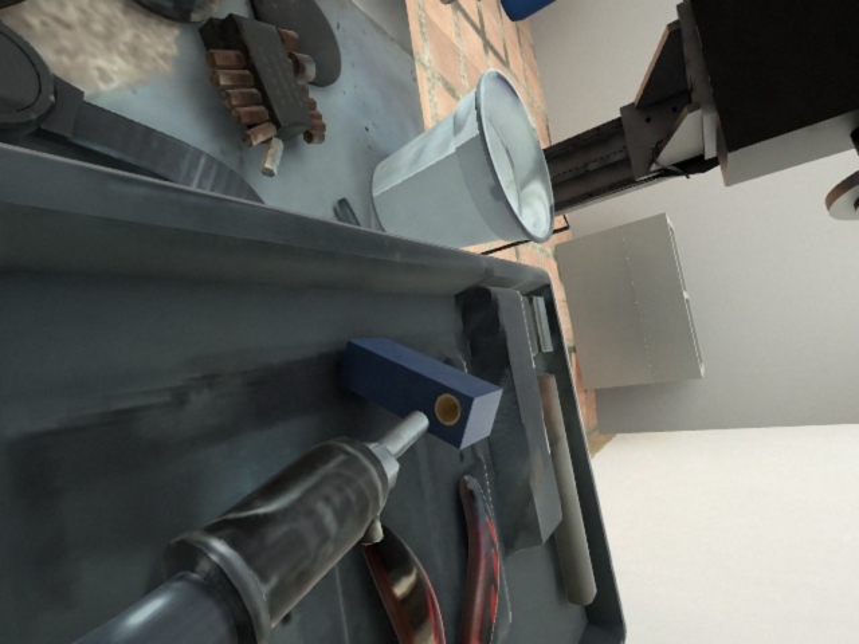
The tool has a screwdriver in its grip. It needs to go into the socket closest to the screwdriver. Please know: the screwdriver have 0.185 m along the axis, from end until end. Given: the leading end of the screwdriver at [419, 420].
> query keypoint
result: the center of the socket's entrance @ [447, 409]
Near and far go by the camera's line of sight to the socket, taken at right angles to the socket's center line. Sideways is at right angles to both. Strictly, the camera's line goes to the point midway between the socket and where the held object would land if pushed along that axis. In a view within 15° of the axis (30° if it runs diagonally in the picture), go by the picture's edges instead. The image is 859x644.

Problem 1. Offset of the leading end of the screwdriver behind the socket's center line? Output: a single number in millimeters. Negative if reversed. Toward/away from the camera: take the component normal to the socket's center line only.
2

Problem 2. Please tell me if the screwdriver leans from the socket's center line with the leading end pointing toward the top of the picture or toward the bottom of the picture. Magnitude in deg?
Up, 13°

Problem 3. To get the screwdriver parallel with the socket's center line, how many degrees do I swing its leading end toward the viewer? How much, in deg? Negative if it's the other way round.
0

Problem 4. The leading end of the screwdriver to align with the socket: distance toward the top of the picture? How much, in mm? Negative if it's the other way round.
0

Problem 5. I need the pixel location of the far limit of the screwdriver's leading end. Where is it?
[411, 423]

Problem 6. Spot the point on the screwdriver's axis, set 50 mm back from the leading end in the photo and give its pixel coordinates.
[317, 508]

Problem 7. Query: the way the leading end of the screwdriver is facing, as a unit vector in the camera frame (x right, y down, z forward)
[0.46, -0.22, 0.86]

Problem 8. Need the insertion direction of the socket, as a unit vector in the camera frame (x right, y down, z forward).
[0.56, -0.01, 0.83]

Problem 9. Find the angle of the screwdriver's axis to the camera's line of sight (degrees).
39°

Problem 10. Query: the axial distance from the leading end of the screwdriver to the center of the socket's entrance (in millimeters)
15 mm

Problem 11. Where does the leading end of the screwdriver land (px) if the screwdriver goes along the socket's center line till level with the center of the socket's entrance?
[443, 412]
